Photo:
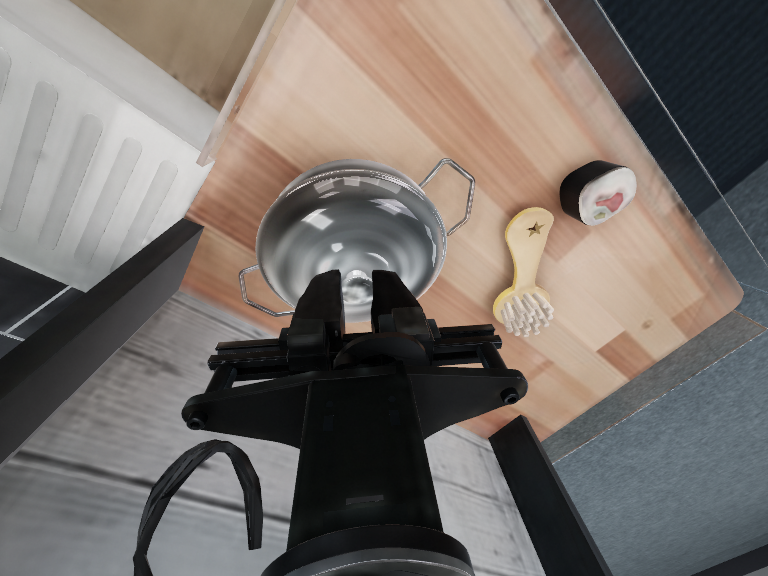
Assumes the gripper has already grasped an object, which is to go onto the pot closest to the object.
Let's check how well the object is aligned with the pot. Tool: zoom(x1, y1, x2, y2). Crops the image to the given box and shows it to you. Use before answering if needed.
zoom(170, 110, 530, 470)
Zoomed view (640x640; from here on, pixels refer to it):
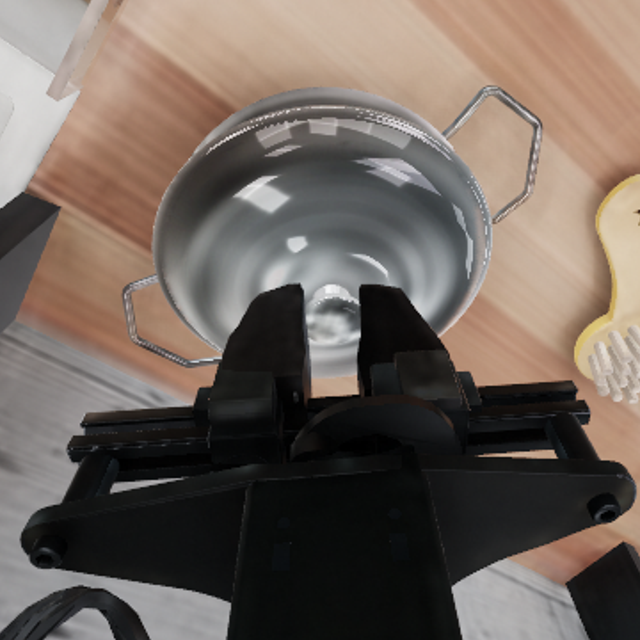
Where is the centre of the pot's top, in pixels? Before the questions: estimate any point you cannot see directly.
(330, 252)
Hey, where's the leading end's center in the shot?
(329, 266)
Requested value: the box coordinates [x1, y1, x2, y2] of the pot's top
[167, 87, 481, 376]
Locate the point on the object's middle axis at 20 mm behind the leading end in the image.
(334, 315)
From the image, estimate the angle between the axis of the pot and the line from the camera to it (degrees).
25 deg
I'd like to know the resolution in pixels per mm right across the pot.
3.3
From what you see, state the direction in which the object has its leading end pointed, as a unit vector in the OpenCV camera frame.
[-0.13, -0.69, 0.71]
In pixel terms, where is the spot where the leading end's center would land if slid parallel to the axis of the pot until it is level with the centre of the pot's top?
(327, 241)
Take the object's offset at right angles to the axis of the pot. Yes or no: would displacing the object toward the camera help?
No
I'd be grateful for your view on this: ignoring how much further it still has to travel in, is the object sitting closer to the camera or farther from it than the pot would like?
closer
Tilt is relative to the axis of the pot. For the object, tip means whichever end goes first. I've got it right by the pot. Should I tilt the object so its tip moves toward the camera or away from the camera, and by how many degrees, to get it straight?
Tip away from the camera, 13°
